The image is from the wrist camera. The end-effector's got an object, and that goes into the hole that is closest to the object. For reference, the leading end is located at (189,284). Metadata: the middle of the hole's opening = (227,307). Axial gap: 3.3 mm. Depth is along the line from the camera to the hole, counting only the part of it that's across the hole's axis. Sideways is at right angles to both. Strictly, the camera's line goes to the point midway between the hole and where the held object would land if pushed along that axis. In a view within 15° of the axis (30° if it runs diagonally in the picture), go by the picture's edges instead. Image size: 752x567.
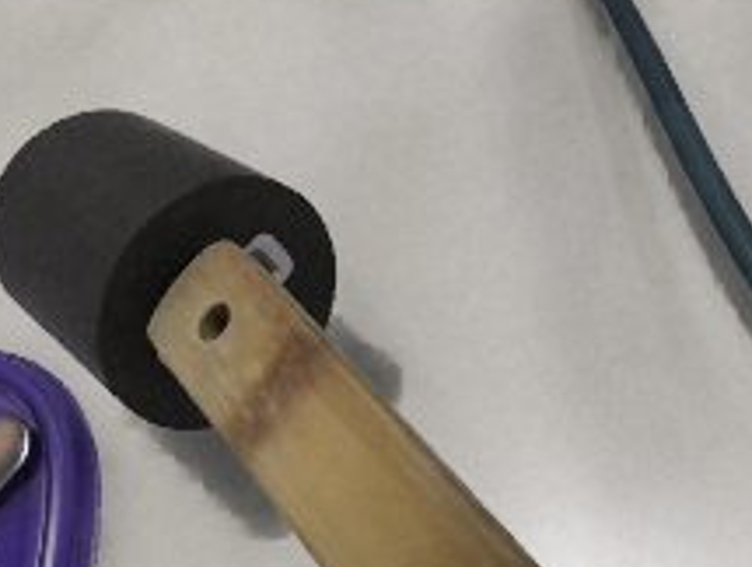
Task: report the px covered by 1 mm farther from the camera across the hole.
3.8

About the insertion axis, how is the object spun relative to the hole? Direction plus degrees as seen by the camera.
CCW 10°

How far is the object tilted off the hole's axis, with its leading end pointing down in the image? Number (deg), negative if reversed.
-9

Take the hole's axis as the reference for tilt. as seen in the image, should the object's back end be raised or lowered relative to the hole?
it should be raised.

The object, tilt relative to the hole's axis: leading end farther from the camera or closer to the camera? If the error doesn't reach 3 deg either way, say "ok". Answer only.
ok

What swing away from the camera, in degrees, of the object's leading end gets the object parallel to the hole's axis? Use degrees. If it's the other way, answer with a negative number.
-1

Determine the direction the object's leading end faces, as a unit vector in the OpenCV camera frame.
[-0.55, -0.45, 0.71]

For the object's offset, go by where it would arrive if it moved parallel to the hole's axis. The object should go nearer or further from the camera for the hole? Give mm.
Further, 13.5 mm.

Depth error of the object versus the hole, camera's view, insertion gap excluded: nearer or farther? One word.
nearer

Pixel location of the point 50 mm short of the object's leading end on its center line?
(307,423)

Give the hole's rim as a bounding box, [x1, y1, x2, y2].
[166, 243, 284, 371]

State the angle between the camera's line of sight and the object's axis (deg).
36 deg

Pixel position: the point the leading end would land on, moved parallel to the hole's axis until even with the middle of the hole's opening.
(181,278)
